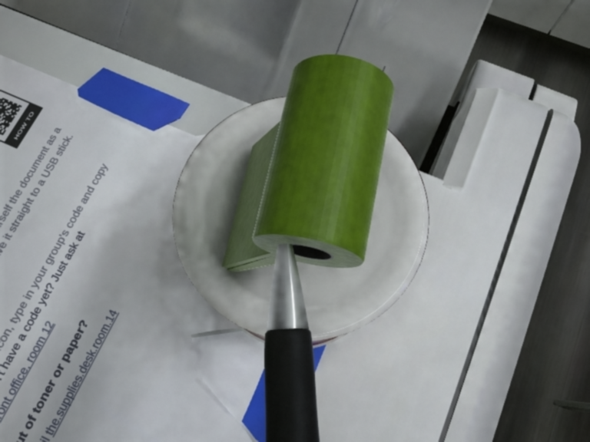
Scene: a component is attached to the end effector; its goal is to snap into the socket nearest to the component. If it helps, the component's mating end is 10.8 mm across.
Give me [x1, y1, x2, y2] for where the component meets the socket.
[160, 160, 400, 400]
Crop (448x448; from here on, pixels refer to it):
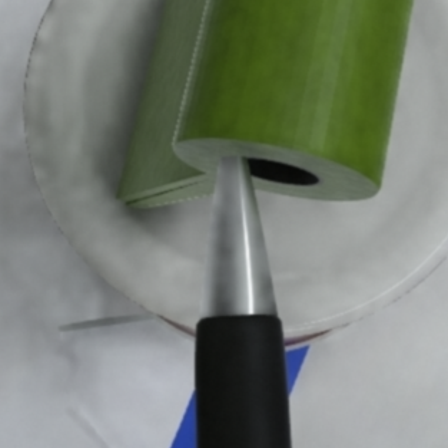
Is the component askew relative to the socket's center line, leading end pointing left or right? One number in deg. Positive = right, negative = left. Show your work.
Leading end at (233, 158)
20 mm back along its center line: (239, 327)
If it were straight, that would be at (196, 323)
The difference has a component of 42.8 px right
At about 8.61 px/mm, that's 42.8 / 8.61 = 5.0 mm
Its back end leans asin(5.0 / 20) = 14° that way, so its leading end points left
=> -14
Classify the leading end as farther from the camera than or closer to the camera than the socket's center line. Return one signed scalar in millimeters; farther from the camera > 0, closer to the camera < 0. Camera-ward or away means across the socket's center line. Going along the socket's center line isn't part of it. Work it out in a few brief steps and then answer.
Leading end at (233, 158), socket at (274, 172)
Gap along the axis ≈ 1.5 mm
Pushed straight in, it lands at (235, 146)
Its miss has a component of 16.2 px closer to the camera
Scale that way ≈ 1.81 px/mm
Offset = 16.2 / 1.81 = 9.0 mm
=> -9.0
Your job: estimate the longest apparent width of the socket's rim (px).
90
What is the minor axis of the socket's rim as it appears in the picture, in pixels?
20
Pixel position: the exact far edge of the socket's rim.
(272, 181)
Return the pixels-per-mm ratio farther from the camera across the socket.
1.7
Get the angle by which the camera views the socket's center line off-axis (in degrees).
77
